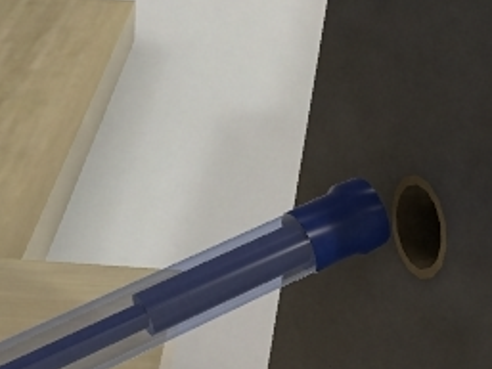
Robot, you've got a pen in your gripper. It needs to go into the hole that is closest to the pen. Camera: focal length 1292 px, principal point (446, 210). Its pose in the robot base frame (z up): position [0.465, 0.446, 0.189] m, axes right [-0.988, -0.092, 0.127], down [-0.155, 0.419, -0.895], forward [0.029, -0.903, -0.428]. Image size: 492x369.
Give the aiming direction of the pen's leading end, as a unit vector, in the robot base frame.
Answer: [-0.73, -0.64, 0.26]
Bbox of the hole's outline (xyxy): [396, 184, 441, 269]

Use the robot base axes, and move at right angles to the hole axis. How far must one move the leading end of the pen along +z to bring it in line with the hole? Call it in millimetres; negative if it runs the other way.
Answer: -2.0
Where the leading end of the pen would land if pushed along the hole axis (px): (410, 204)
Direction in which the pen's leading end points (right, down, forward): [0.81, -0.39, 0.44]

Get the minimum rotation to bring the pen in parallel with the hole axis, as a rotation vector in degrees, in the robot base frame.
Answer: [9, -12, -4]
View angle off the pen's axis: 67°

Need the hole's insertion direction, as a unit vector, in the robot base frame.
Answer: [-0.80, -0.60, 0.00]

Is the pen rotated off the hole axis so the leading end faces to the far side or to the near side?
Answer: Near side

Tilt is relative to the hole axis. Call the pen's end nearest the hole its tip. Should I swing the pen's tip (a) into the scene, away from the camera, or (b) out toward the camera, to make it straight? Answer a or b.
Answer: a
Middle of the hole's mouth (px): (418, 227)
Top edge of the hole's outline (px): (411, 183)

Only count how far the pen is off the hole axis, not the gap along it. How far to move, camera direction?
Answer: 1.1 mm toward the camera.

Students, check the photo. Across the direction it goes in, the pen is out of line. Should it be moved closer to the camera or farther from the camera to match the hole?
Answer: Closer
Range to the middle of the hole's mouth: 15.8 cm
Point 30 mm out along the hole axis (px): (185, 263)
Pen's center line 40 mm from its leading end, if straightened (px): (35, 259)
